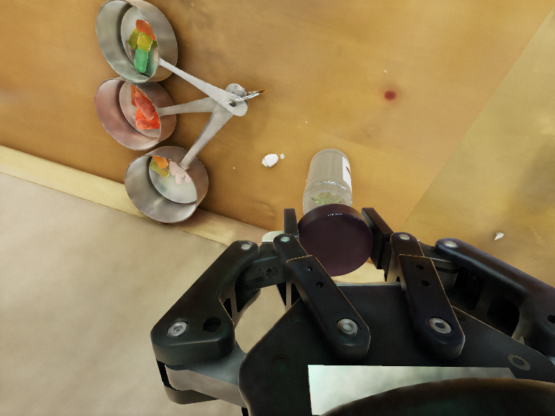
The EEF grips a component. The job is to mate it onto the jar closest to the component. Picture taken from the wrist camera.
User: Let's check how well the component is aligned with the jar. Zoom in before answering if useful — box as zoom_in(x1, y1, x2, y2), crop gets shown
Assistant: zoom_in(260, 60, 480, 280)
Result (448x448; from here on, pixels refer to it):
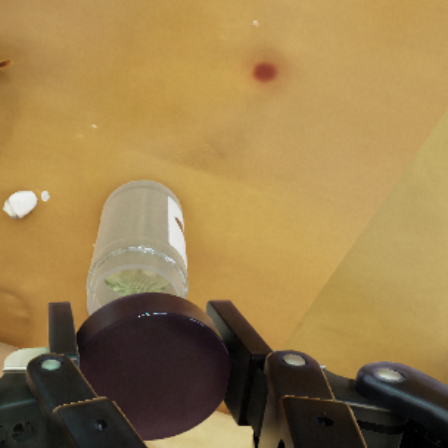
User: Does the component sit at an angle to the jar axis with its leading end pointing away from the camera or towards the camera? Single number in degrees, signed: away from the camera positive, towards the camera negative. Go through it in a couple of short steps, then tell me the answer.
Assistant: Leading end at (143,357)
10 mm back along its center line: (150,378)
If it were straight, that would be at (143,380)
The difference has a component of 2.2 px towards the camera
At about 2.7 px/mm, that's 2.2 / 2.7 = 0.8 mm
Its tail end leans asin(0.8 / 10) = 5° that way, so its leading end points away from the camera
Answer: 5
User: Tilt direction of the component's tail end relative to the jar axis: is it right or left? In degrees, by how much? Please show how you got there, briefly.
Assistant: Leading end at (143,357)
10 mm back along its center line: (150,378)
If it were straight, that would be at (143,380)
The difference has a component of 6.9 px right
At about 3.67 px/mm, that's 6.9 / 3.67 = 1.9 mm
Its tail end leans asin(1.9 / 10) = 11° that way, so its leading end points left
Answer: Right, 11°
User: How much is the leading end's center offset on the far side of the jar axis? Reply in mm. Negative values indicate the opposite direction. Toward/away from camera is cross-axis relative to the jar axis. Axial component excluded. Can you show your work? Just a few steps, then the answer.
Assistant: Leading end at (143,357), jar at (135,306)
Gap along the axis ≈ 54.1 mm
Pushed straight on, it lands at (147,266)
Its miss has a component of 39.9 px towards the camera
Scale that way ≈ 2.18 px/mm
Offset = 39.9 / 2.18 = 18.3 mm
Answer: -18.3
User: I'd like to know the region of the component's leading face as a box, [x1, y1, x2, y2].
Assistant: [69, 291, 219, 415]
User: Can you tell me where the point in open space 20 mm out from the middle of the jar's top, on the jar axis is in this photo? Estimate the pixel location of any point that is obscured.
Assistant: (132,336)
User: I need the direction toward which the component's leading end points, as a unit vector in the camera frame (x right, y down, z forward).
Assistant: [0.01, -0.48, 0.88]
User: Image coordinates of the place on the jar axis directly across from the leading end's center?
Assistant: (128,401)
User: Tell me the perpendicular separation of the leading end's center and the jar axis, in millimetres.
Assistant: 18.7 mm
